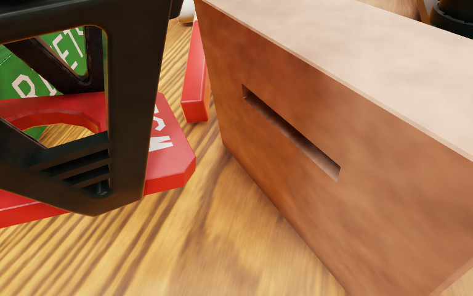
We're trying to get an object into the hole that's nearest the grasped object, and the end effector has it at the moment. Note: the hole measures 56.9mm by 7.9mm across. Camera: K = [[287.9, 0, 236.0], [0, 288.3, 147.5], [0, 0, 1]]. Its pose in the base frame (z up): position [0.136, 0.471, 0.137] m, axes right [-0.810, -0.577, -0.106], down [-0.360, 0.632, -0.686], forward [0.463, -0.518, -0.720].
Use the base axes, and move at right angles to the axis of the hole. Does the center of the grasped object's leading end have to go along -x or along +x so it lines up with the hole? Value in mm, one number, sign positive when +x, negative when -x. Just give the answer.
-23.0
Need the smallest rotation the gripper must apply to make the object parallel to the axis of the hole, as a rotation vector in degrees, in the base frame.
[-15, 7, 6]
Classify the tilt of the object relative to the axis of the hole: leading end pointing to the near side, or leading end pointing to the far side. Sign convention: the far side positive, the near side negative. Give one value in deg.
7
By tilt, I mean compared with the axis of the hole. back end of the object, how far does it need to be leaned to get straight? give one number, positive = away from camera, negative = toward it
+7°
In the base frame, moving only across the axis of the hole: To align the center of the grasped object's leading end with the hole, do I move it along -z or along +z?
+z
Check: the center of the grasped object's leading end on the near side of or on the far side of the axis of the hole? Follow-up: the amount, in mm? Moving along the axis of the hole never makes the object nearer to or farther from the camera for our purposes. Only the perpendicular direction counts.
far side, 18.9 mm
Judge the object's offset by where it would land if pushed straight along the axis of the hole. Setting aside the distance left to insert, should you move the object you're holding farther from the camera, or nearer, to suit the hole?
Nearer
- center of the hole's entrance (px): (282, 125)
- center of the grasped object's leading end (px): (177, 128)
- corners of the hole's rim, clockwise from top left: (241, 82), (340, 166), (337, 182), (243, 98)
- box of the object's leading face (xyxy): [162, 91, 197, 174]
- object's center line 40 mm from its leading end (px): (61, 144)
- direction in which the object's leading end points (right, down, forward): [0.89, -0.17, 0.41]
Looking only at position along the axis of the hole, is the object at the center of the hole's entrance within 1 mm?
no
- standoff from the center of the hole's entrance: 32.5 mm
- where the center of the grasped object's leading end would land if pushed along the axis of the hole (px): (246, 96)
